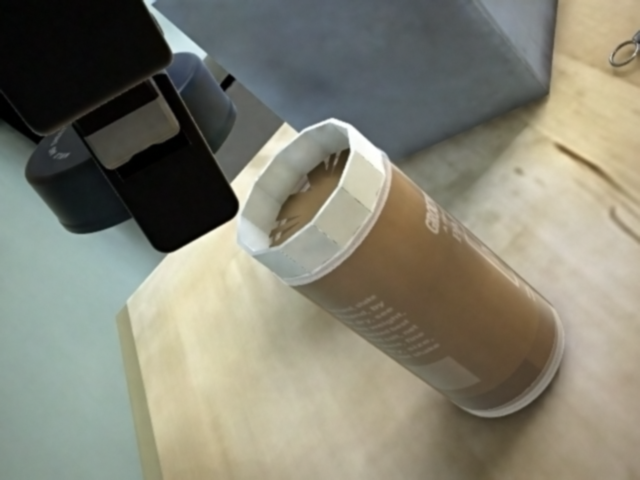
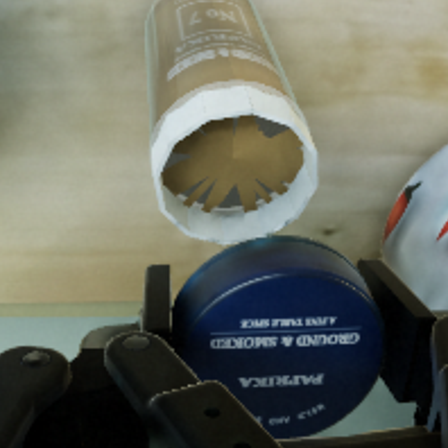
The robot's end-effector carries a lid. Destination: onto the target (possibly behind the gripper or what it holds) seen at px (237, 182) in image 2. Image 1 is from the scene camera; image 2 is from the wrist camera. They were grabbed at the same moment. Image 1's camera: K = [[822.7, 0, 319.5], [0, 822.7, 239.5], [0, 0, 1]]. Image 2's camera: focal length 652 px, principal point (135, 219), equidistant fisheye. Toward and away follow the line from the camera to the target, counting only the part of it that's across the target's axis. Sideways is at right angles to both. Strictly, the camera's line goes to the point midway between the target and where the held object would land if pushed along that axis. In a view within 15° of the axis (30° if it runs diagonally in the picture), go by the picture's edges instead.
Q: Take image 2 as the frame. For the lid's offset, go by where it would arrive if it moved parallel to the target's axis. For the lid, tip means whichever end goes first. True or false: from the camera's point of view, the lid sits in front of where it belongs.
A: False
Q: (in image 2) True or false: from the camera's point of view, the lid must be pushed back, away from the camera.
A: False
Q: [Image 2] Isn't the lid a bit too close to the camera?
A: No
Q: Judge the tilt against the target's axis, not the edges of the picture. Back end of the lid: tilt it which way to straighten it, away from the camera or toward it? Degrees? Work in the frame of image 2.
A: Away from the camera, 15°
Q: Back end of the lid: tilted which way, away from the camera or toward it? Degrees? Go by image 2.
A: Toward the camera, 15°
